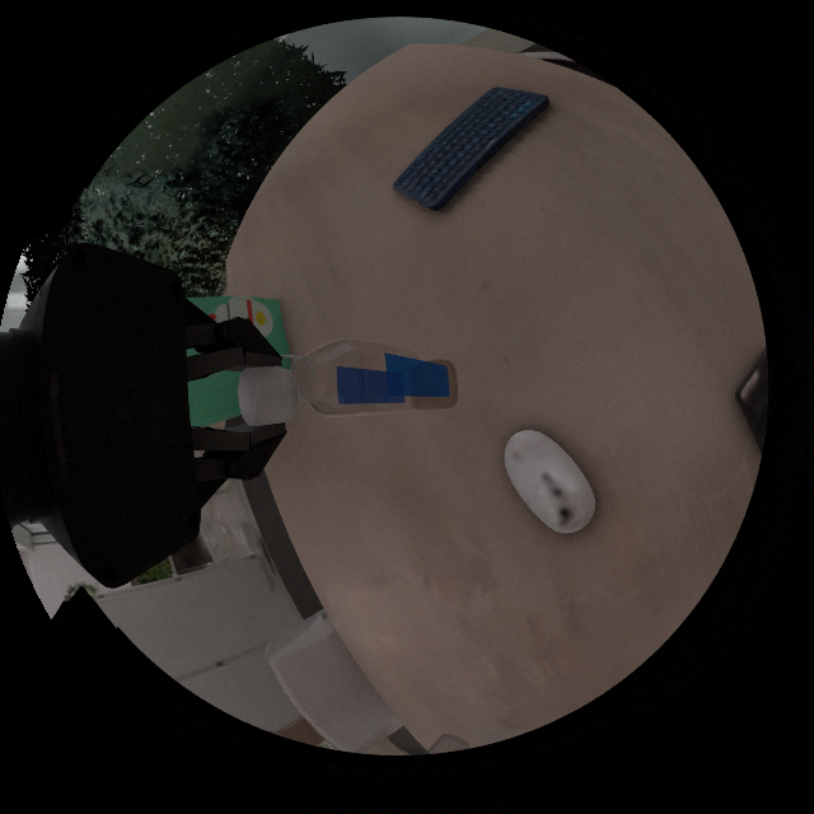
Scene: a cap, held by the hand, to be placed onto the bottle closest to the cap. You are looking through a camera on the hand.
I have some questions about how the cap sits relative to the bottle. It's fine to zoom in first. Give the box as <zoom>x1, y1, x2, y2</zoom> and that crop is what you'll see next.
<zoom>200, 310, 350, 460</zoom>
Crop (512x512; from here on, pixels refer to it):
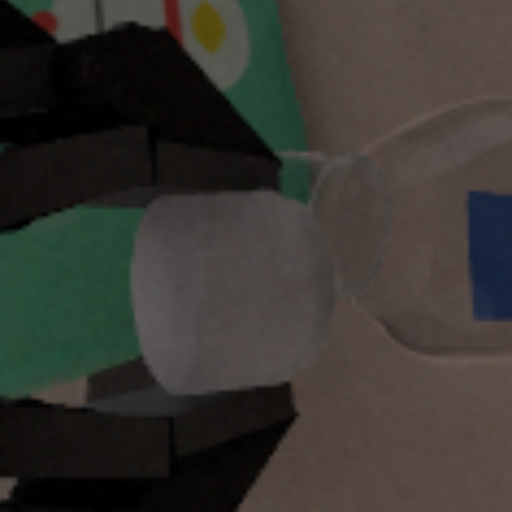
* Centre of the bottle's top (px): [276, 220]
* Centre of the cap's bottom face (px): [292, 284]
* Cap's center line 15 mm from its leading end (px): [213, 291]
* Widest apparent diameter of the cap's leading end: 172 px
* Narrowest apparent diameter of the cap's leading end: 81 px
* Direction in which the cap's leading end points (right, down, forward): [0.60, -0.10, 0.79]
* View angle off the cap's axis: 61.3°
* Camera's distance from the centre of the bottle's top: 19.0 cm
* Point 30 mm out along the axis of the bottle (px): [132, 213]
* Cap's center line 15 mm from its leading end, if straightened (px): [214, 283]
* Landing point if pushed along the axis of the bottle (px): [327, 284]

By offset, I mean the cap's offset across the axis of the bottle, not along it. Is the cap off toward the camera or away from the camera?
toward the camera

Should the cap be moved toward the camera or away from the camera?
away from the camera

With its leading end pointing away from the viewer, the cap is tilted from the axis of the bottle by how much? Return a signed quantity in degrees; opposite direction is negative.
-1.6

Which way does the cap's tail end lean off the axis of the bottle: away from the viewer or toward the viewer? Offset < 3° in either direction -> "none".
none
